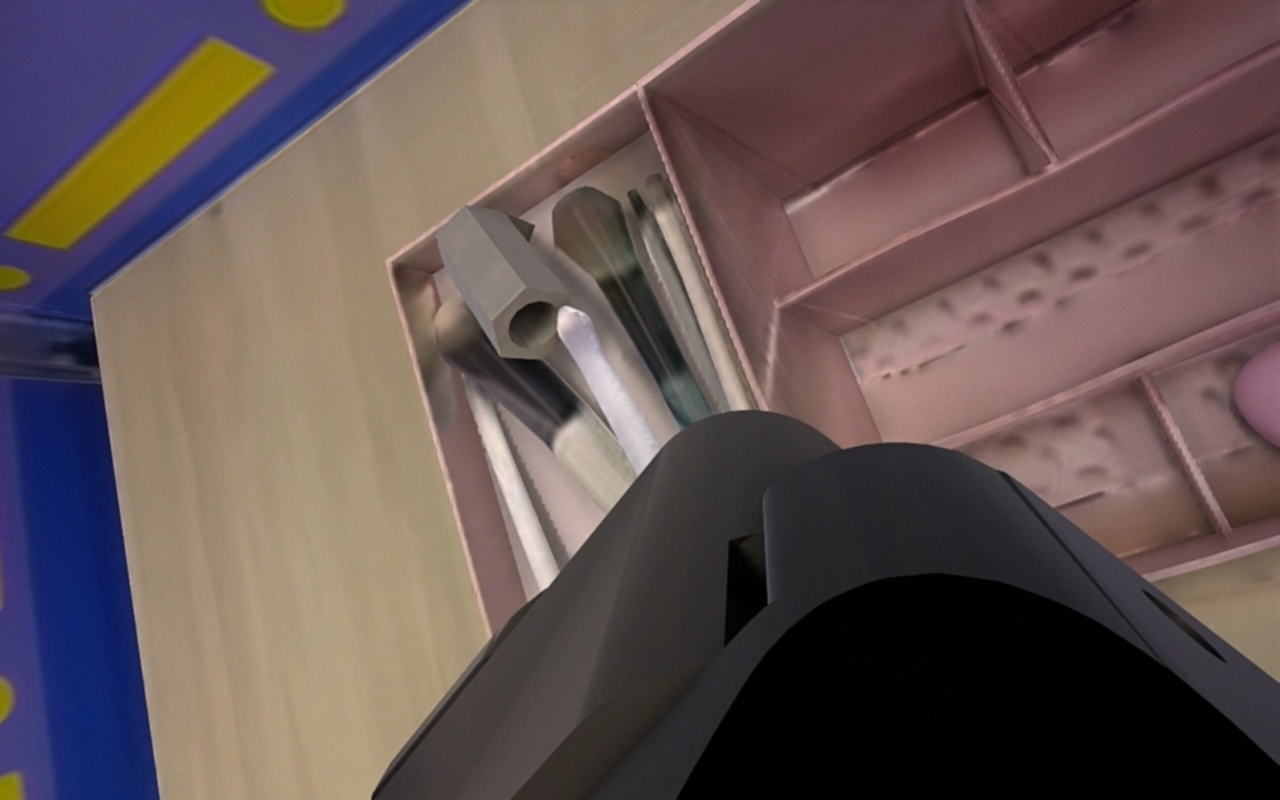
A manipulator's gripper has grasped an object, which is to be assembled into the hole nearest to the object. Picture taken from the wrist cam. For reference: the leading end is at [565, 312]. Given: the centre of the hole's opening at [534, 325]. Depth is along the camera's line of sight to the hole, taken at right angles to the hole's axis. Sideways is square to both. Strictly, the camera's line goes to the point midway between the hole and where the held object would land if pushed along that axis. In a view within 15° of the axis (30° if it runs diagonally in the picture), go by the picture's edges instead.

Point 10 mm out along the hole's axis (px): [549, 346]
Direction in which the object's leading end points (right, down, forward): [-0.35, -0.56, 0.75]

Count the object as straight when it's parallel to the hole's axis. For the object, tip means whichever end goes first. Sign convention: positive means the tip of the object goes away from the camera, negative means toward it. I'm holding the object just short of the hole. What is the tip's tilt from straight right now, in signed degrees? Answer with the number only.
8.1

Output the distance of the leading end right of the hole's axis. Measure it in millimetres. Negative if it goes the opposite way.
8.2

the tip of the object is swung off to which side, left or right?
right

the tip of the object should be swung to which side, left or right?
left
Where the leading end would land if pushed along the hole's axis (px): [560, 306]
